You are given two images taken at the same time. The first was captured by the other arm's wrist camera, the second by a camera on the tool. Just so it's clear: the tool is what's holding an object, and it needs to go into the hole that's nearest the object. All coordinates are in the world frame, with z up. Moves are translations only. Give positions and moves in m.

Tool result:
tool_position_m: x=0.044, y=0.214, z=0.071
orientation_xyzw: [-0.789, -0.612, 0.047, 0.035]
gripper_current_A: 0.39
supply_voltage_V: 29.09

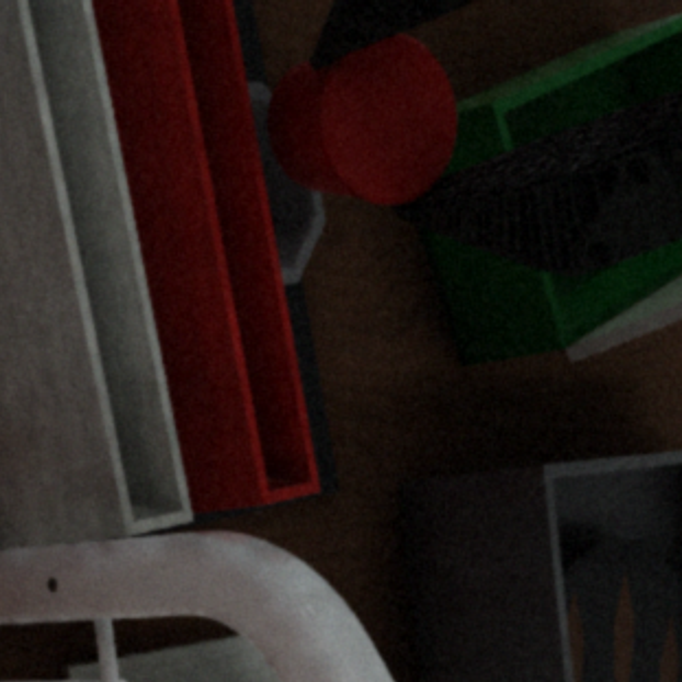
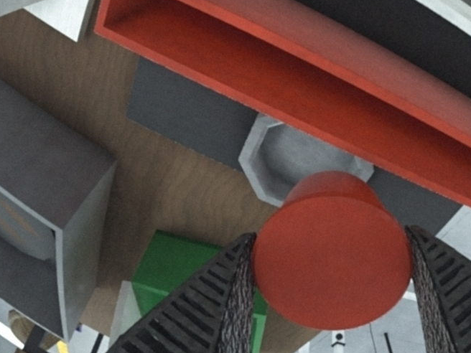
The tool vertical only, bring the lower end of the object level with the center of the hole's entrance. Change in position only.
x=0.000, y=0.000, z=-0.038
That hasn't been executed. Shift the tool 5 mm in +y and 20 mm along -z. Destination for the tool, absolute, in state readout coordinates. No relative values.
x=0.044, y=0.219, z=0.051
